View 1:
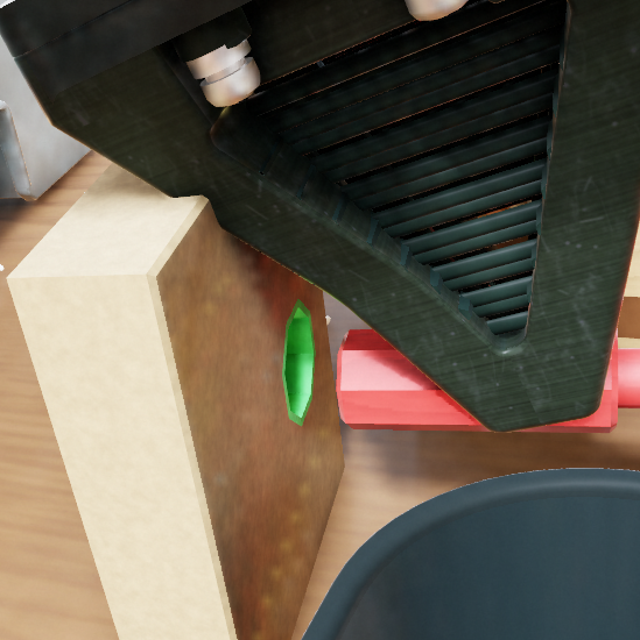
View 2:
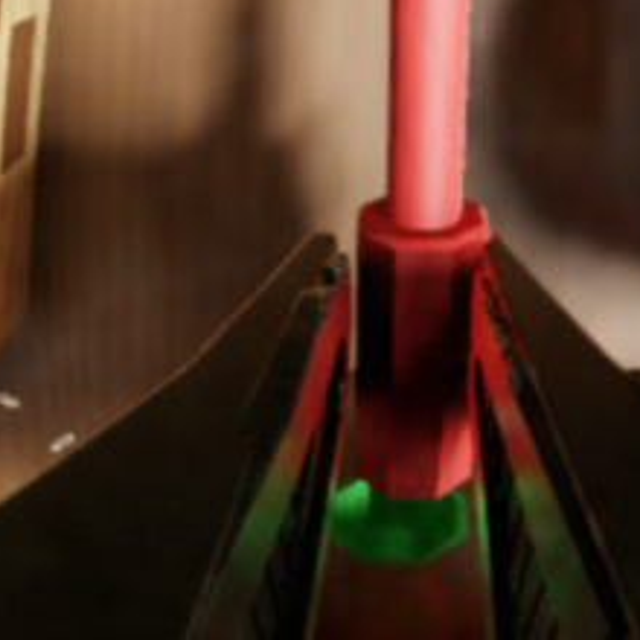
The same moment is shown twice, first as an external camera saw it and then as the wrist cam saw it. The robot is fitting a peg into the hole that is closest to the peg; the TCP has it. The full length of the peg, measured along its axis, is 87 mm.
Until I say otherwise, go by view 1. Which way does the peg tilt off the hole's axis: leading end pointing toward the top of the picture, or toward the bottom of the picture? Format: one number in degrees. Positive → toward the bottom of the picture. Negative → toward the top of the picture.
1
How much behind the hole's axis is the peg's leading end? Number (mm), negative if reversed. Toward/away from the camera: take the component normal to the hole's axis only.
-0.6
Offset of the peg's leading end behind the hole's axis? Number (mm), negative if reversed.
-0.6
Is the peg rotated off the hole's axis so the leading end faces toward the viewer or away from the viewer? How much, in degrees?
0°
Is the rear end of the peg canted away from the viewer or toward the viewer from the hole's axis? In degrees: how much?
0°
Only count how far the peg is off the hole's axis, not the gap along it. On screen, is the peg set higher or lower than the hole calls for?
lower
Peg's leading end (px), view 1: (346, 380)
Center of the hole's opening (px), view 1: (299, 363)
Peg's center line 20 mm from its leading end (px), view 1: (489, 379)
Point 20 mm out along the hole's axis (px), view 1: (436, 364)
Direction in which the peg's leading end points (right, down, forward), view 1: [-0.90, 0.00, 0.43]
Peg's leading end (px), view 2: (411, 466)
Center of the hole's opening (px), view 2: (394, 514)
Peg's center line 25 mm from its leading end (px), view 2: (419, 301)
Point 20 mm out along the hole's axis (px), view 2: (402, 394)
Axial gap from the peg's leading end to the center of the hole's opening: 7.2 mm
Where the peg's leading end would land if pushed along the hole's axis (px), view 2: (408, 506)
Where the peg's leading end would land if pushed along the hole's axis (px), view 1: (298, 379)
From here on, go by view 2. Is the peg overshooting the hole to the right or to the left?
right
